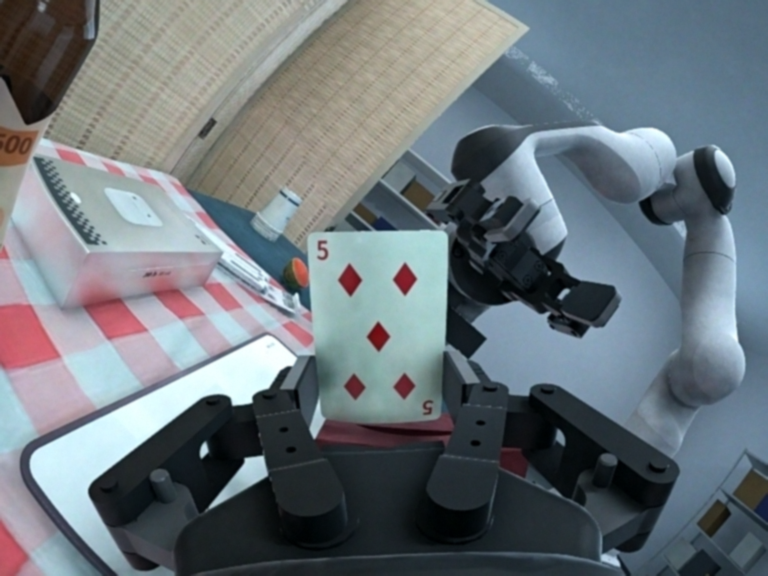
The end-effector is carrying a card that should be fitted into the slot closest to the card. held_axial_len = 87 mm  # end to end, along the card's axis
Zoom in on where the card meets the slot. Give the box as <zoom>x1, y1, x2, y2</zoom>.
<zoom>200, 70, 600, 470</zoom>
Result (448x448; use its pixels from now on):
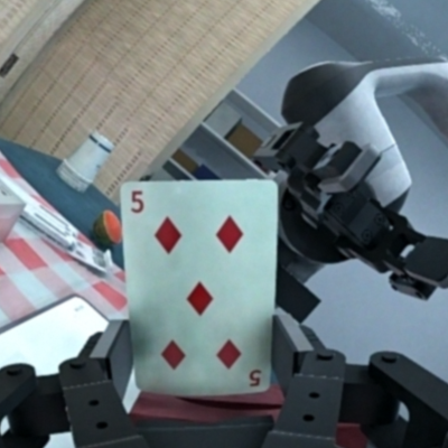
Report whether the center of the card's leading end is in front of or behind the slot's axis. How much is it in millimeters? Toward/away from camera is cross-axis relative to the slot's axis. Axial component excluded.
in front, 5 mm
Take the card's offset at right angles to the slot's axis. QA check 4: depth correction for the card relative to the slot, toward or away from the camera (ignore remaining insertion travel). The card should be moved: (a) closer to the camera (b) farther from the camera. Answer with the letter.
b
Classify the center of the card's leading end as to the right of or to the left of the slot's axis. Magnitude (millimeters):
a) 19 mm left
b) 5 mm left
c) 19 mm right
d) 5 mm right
a
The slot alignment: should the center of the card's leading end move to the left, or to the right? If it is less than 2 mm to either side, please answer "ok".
right
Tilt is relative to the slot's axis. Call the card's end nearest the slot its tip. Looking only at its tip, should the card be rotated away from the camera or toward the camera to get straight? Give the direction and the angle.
Toward the camera, 14°
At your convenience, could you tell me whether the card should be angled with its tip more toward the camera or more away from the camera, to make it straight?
Toward
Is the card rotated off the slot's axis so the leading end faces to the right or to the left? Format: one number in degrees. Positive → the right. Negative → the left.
+4
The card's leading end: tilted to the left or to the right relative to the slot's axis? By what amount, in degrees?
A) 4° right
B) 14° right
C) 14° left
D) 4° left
A
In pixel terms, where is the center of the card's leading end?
(201, 393)
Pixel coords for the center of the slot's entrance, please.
(245, 406)
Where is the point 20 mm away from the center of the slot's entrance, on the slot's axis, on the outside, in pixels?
(250, 362)
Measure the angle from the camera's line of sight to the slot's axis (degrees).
68°
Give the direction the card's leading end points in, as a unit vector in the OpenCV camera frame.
[0.01, 0.97, 0.23]
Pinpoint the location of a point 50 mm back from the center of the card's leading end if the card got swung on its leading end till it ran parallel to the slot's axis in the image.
(212, 274)
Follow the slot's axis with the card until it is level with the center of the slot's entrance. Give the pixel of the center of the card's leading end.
(200, 406)
